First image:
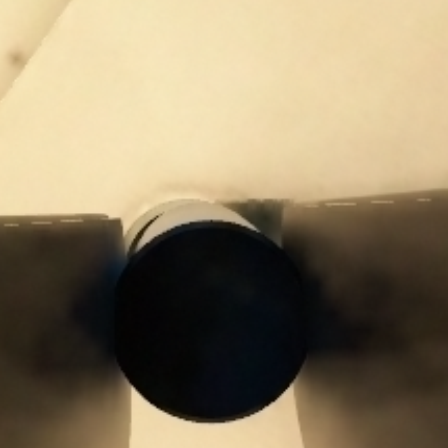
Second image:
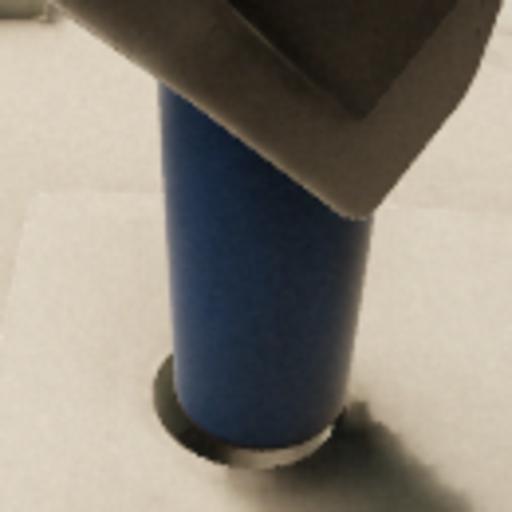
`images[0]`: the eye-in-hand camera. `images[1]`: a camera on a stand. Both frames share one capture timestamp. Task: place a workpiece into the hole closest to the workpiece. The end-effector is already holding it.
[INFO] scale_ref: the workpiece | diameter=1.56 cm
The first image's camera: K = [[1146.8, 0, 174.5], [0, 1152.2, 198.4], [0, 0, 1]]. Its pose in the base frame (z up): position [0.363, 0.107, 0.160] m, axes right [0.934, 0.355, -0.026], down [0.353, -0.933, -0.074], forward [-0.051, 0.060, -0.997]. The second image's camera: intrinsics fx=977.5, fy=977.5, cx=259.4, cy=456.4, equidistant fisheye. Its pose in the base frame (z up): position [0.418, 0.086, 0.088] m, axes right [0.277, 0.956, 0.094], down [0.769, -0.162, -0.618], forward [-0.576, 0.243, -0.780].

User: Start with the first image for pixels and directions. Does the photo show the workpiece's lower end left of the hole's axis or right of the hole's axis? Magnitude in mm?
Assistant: 2 mm right
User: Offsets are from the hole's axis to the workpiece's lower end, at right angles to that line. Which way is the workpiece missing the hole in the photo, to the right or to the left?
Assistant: It's missing it to the right.
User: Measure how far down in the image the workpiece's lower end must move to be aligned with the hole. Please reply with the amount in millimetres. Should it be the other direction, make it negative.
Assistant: 0
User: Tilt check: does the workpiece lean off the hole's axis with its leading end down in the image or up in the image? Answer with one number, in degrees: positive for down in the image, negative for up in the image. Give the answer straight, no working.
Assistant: -6
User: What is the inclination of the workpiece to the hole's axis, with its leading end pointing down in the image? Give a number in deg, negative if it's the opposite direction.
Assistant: -6
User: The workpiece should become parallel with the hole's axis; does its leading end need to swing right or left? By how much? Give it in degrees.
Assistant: 1° right
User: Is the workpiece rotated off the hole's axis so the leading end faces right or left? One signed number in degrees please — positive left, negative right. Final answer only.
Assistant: 1
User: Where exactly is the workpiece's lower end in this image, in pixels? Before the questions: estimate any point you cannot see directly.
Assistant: x=199, y=267
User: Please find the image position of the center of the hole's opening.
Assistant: x=187, y=270
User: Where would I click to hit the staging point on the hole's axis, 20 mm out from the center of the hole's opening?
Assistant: x=184, y=268
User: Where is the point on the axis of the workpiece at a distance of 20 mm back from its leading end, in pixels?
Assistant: x=203, y=284
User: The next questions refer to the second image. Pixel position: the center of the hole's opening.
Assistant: x=246, y=393
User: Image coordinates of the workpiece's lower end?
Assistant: x=261, y=383
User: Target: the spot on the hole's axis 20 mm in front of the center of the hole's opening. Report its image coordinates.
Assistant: x=267, y=224
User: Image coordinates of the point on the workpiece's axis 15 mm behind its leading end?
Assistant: x=266, y=265
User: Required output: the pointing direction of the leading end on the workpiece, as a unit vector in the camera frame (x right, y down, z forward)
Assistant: [-0.03, 0.56, 0.83]
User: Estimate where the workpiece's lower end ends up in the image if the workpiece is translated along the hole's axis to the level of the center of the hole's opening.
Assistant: x=258, y=403
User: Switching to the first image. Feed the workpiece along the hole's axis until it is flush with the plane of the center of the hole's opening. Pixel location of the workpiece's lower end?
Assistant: x=200, y=268
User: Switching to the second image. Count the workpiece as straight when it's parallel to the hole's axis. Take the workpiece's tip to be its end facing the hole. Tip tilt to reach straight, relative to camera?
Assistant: 5° toward the camera.
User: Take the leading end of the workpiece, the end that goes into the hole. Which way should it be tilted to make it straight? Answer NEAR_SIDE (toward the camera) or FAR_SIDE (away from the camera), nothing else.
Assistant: NEAR_SIDE
